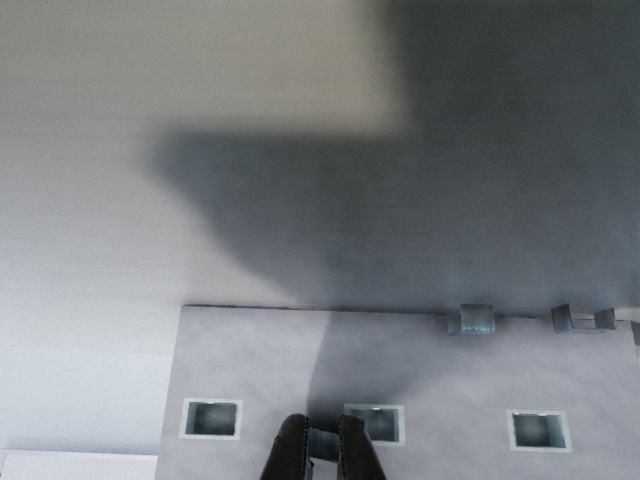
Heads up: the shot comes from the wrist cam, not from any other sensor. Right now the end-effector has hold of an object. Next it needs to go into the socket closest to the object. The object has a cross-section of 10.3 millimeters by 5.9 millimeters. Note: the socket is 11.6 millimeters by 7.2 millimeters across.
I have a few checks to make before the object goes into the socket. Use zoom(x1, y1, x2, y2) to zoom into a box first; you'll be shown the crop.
zoom(170, 200, 450, 480)
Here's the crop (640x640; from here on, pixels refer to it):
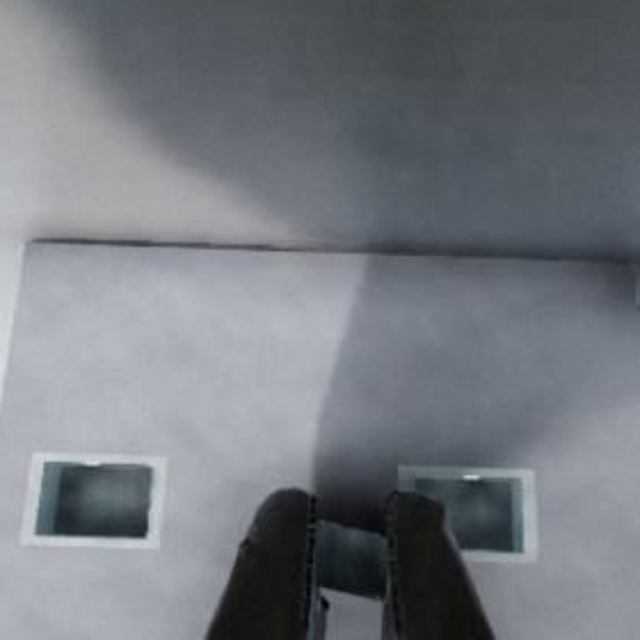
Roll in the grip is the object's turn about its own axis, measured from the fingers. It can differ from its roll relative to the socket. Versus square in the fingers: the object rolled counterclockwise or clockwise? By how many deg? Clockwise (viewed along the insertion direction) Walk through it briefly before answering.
Across its leading end, its midline runs from (297, 547) to (396, 571)
Square in the fingers, that would run from (296, 557) to (397, 560)
So it's rolled about 11° clockwise
Answer: Clockwise, 11°
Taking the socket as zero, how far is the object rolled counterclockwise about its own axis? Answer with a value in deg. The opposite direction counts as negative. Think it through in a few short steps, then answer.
Across its leading end, its midline runs from (297, 547) to (396, 571)
Matched to the socket, that would run from (296, 557) to (397, 561)
So it's rolled about 10° clockwise
Answer: -10
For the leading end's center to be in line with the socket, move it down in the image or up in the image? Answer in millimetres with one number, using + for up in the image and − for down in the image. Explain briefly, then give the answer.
Leading end at (347, 559), socket at (467, 513)
Gap along the axis ≈ 0.4 mm
Pushed straight in, it lands at (347, 559)
Its miss has a component of 45.5 px down in the image
Scale that way ≈ 10.65 px/mm
Offset = 45.5 / 10.65 = 4.3 mm
Answer: 4.3
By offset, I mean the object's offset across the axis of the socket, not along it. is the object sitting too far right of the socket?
no
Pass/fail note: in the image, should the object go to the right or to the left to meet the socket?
To the right
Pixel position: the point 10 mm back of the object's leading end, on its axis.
(348, 563)
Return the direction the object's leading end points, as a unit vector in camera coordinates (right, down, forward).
[-0.01, 0.38, 0.92]
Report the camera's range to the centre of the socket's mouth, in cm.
11.5 cm
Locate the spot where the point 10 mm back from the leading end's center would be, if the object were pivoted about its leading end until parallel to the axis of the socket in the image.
(347, 564)
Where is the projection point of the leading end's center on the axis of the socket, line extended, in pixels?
(467, 513)
